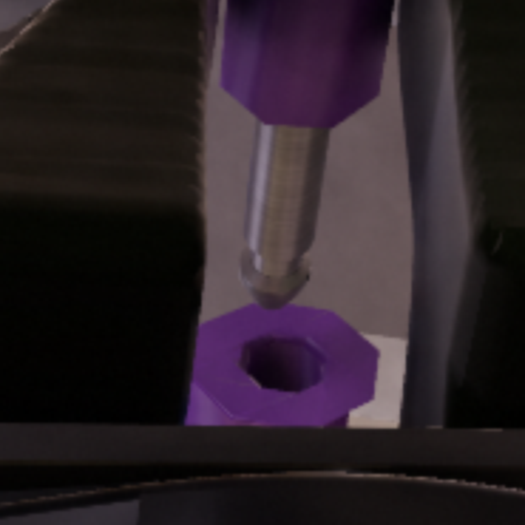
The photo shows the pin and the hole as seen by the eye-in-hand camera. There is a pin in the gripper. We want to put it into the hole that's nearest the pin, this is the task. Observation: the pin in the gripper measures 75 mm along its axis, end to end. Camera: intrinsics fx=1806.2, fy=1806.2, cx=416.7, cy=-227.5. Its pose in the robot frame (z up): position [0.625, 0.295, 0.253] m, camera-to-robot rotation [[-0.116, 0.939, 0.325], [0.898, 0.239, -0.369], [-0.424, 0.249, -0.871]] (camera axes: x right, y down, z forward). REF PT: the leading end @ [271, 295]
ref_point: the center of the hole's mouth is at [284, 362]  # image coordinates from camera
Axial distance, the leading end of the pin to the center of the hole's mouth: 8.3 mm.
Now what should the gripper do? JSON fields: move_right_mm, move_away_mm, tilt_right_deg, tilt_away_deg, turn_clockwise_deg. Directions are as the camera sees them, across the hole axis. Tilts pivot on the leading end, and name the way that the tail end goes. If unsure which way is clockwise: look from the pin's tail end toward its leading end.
{"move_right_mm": 2.5, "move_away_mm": -0.7, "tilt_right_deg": 0, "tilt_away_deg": 19, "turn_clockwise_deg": 0}
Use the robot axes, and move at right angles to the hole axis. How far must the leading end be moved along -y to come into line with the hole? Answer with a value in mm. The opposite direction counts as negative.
-2.5
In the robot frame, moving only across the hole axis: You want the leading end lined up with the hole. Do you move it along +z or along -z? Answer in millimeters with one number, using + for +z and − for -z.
-0.5
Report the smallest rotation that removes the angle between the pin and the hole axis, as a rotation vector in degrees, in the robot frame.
[0, -17, 9]
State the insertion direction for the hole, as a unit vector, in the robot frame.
[1.00, 0.00, 0.02]
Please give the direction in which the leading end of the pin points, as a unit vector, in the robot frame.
[0.95, -0.15, -0.28]
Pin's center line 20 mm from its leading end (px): [285, 183]
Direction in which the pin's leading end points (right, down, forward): [-0.13, 0.78, 0.61]
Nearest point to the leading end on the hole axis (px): [292, 301]
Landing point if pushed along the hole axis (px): [264, 357]
